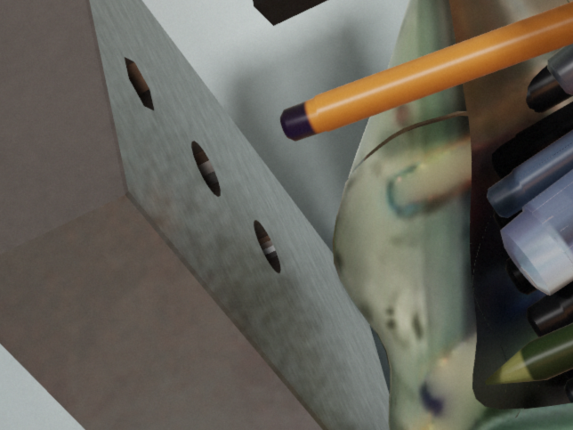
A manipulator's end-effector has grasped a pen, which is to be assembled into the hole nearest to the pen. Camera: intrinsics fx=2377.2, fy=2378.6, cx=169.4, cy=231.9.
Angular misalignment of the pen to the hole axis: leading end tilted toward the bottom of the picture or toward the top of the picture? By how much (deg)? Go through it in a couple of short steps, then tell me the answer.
Leading end at (284, 127)
50 mm back along its center line: (529, 37)
If it were straight, that would be at (521, 14)
The difference has a component of 25.0 px toward the bottom of the picture
At about 5.34 px/mm, that's 25.0 / 5.34 = 4.7 mm
Its tail end leans asin(4.7 / 50) = 5° that way, so its leading end points toward the top of the picture
Answer: Up, 5°
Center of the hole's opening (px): (206, 168)
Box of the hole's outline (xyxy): [191, 141, 220, 196]
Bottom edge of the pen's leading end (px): (290, 143)
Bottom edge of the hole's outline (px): (219, 196)
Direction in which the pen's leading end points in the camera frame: [-0.90, 0.32, 0.28]
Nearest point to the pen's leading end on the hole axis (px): (286, 130)
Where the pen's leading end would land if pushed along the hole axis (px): (204, 165)
